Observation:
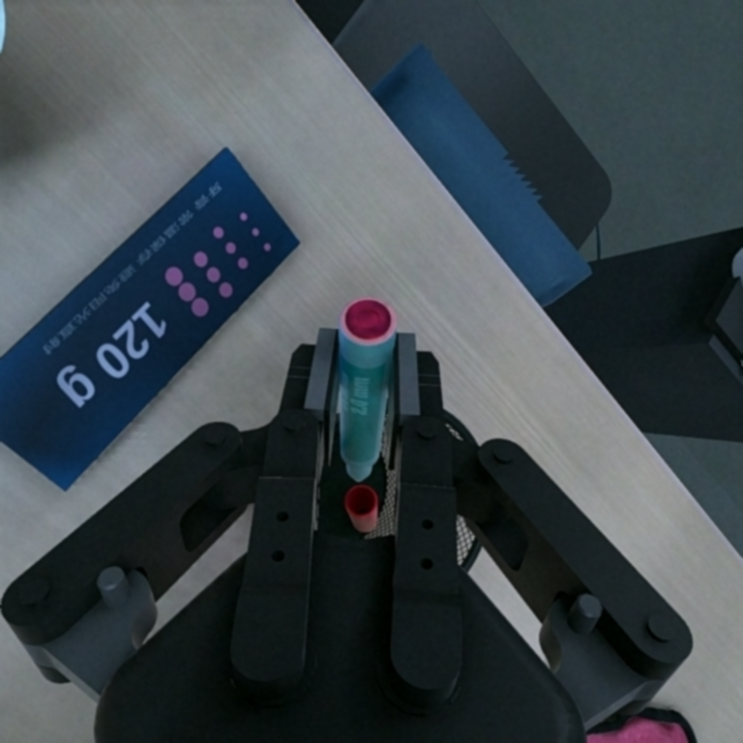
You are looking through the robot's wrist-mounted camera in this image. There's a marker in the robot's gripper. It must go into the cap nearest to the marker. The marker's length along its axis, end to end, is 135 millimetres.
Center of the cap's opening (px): (361, 500)
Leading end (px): (358, 478)
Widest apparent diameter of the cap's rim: 28 px
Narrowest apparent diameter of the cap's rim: 27 px
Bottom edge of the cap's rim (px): (361, 514)
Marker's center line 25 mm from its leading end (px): (359, 459)
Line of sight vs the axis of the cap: 15 degrees
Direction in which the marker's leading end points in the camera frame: [-0.04, 0.48, 0.88]

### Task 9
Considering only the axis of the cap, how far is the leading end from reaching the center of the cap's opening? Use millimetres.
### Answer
Hard to tell when looking along the axis: roughly 8 to 41 mm. A side view would settle it.
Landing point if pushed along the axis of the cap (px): (361, 496)
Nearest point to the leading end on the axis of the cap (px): (357, 483)

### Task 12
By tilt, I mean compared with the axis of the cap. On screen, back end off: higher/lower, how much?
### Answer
Higher, 2°

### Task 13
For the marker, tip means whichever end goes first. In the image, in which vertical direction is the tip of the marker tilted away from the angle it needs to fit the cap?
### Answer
Down

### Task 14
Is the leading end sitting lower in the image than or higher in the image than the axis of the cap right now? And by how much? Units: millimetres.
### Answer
2.4 mm higher

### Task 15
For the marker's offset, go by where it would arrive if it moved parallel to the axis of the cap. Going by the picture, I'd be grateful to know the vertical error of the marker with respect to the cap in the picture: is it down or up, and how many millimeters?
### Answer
Up, 2.4 mm
